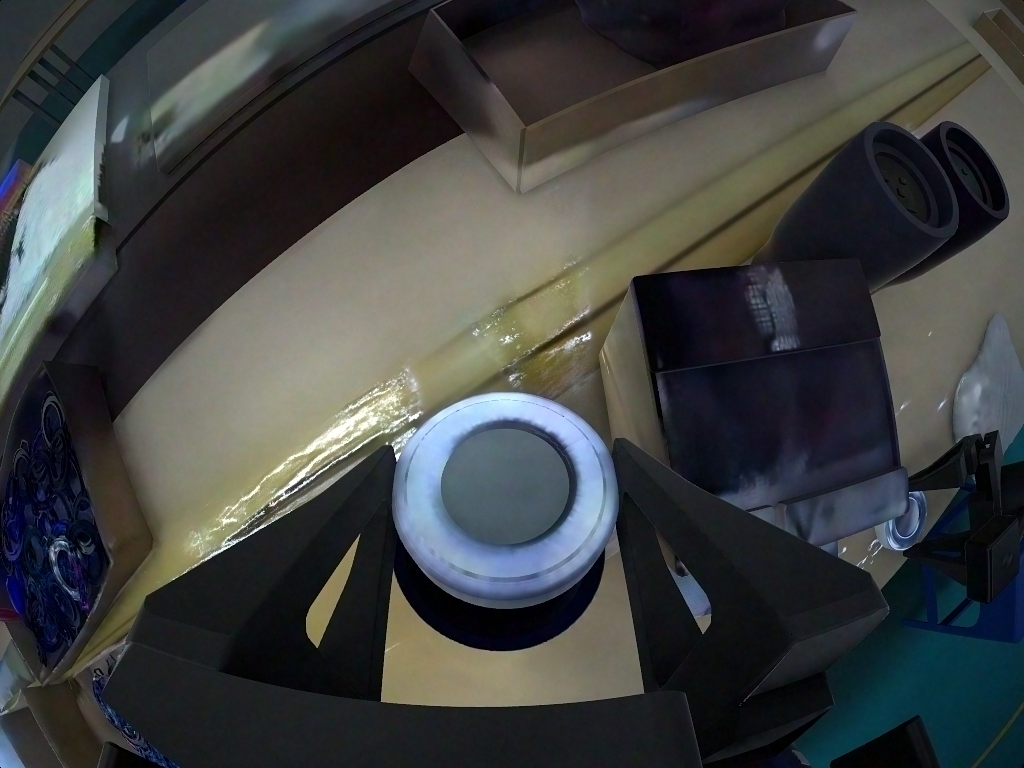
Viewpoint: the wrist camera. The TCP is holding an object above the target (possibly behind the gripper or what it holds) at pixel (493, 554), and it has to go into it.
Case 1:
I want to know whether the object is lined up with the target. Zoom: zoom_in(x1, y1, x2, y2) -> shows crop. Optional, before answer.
zoom_in(240, 300, 680, 740)
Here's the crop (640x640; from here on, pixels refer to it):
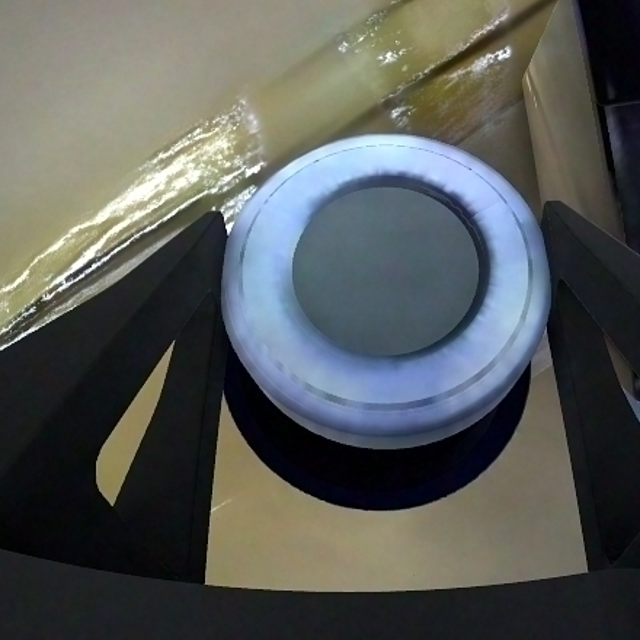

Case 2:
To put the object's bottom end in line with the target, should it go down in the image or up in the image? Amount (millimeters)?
Down, 20.0 mm

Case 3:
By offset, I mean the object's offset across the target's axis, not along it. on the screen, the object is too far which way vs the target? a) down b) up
b

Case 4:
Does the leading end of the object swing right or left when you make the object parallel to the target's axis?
Right

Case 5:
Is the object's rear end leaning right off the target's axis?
Yes

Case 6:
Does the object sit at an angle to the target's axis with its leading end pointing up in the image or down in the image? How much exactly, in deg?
Down, 29°

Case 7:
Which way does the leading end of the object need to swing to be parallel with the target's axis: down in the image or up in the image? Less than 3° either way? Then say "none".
Up
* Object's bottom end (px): [386, 297]
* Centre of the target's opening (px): [369, 370]
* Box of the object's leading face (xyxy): [234, 169, 537, 449]
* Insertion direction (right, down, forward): [0.09, 0.15, 0.98]
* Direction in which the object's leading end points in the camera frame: [0.00, 0.62, 0.79]
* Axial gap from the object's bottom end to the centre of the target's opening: 21.2 mm
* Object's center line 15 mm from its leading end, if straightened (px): [376, 307]
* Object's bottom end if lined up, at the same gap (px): [354, 394]
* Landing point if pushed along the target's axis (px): [396, 285]
